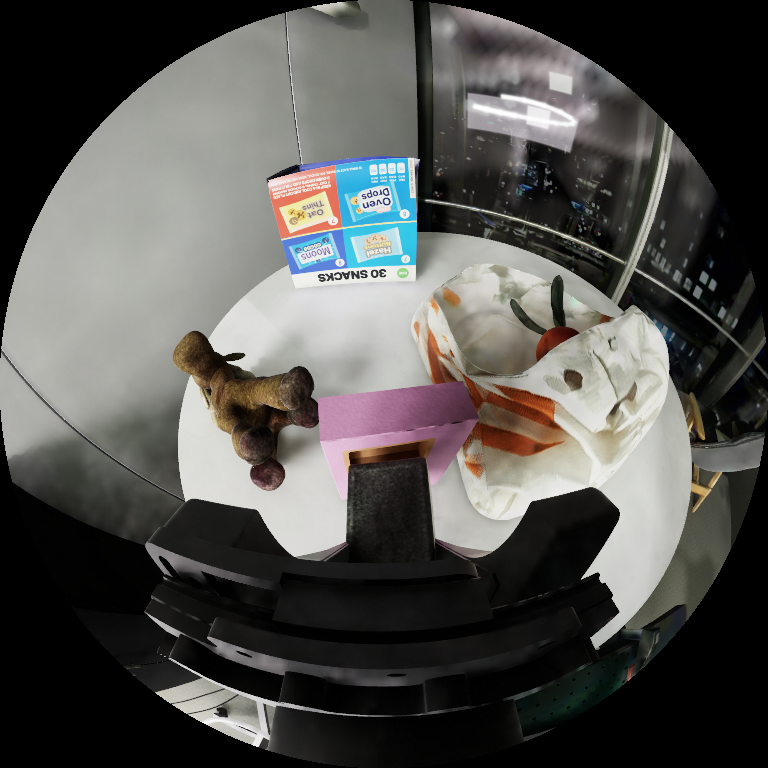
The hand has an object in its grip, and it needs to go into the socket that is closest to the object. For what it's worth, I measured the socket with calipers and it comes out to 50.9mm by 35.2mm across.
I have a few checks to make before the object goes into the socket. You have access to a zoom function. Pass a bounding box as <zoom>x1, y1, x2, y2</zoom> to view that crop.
<zoom>290, 390, 490, 590</zoom>
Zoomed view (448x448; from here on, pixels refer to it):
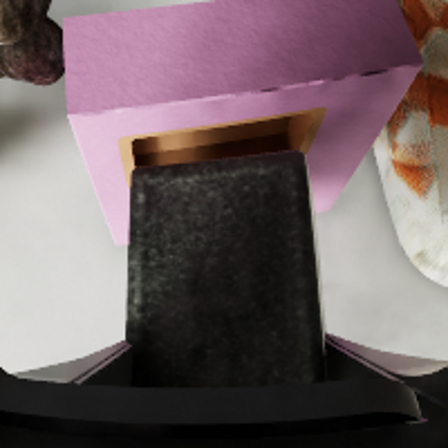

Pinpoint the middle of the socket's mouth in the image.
[221, 152]

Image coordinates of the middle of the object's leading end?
[226, 177]

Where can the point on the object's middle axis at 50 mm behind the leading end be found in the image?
[232, 351]

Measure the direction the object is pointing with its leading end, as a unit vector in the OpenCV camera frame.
[-0.02, -0.76, 0.64]

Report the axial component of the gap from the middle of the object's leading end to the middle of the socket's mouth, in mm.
7.8 mm

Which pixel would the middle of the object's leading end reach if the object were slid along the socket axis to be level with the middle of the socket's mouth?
[220, 153]

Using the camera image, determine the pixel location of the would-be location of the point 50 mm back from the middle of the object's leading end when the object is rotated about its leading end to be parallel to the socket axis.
[263, 347]

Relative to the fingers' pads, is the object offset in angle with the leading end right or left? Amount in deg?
0 deg

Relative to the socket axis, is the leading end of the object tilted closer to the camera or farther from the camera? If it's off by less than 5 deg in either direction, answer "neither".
neither

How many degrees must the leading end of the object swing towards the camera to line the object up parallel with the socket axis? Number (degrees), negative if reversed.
2

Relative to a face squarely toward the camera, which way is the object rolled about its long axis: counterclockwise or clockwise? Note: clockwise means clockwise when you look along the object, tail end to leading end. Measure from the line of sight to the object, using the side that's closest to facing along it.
counterclockwise

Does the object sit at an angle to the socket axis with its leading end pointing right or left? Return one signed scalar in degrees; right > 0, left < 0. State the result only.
9

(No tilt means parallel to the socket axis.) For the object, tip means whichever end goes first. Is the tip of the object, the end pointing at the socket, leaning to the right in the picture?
Yes

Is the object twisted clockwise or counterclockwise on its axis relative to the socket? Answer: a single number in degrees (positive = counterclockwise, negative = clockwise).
15

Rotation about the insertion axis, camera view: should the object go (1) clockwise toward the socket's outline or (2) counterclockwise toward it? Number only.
1

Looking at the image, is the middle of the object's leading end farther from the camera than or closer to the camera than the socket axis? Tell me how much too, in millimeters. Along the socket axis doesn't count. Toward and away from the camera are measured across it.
farther, 0.7 mm

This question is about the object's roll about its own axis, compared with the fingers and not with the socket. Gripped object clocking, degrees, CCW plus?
+11°
